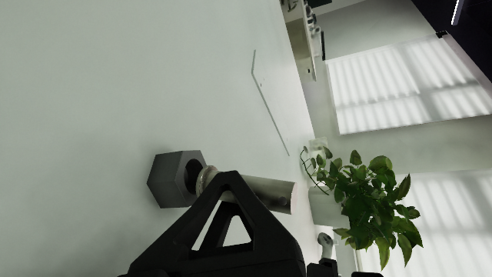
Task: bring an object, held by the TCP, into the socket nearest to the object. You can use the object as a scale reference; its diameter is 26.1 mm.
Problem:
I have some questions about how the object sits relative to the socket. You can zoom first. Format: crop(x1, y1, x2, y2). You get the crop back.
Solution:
crop(150, 87, 340, 277)
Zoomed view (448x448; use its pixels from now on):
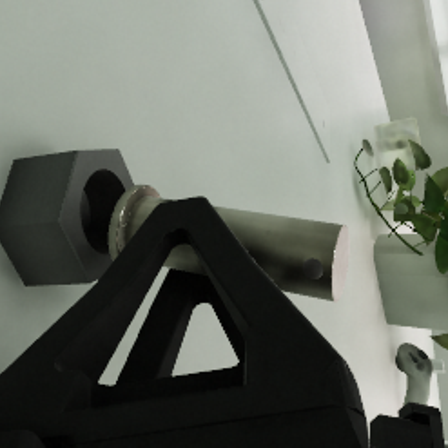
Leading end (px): [133, 226]
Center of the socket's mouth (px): [106, 211]
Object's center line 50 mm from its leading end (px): [290, 254]
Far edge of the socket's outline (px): [129, 209]
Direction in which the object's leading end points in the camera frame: [-0.91, -0.07, 0.41]
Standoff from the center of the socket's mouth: 10 mm
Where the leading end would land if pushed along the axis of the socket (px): [104, 229]
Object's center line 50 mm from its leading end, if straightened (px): [292, 213]
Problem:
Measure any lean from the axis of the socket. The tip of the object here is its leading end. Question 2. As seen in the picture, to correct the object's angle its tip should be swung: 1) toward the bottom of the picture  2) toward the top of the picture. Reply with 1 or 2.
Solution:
1
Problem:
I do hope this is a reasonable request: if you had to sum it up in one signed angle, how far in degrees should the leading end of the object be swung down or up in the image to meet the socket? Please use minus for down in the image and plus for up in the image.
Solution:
-12°
